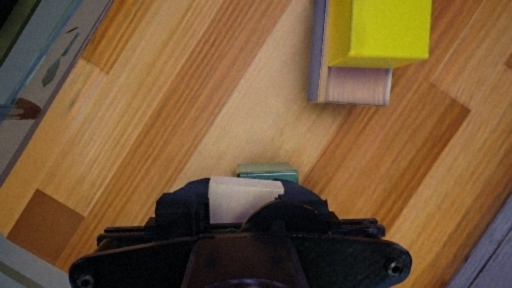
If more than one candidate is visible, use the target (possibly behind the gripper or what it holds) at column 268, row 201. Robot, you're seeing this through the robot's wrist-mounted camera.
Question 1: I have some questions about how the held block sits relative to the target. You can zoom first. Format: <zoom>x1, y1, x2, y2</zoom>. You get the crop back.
<zoom>150, 98, 340, 288</zoom>
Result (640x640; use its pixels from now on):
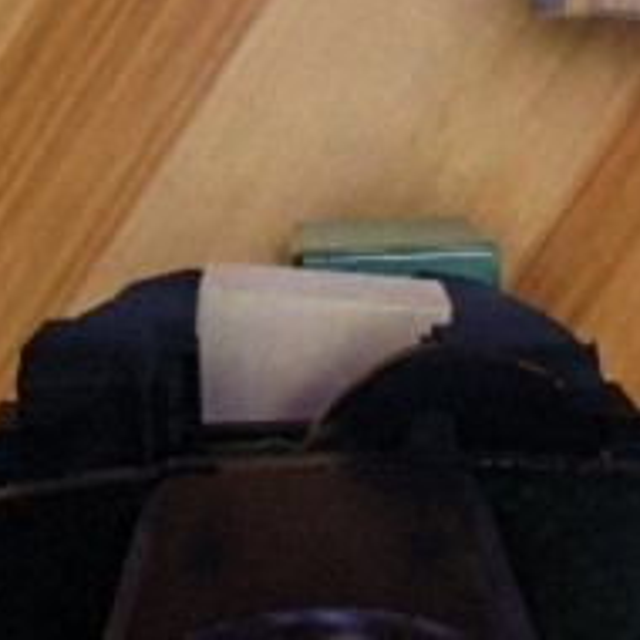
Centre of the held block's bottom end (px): (312, 381)
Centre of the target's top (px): (400, 347)
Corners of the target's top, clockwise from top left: (292, 251), (501, 243), (505, 442), (299, 451)
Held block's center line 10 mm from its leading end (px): (313, 404)
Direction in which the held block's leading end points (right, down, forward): [-0.05, -0.08, 1.00]
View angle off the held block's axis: 15°
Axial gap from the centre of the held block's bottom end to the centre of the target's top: 19.6 mm
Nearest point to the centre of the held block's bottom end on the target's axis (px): (414, 385)
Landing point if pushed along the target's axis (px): (310, 344)

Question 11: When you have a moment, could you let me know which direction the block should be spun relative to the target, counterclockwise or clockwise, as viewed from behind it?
Counterclockwise

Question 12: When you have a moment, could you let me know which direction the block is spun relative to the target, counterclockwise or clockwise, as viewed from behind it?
Clockwise

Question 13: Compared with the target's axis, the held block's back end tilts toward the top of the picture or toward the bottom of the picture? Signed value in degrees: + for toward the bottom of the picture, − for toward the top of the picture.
0

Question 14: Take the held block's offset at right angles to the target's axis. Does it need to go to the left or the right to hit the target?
right

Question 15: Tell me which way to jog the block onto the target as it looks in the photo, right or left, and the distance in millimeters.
Right, 13.1 millimeters
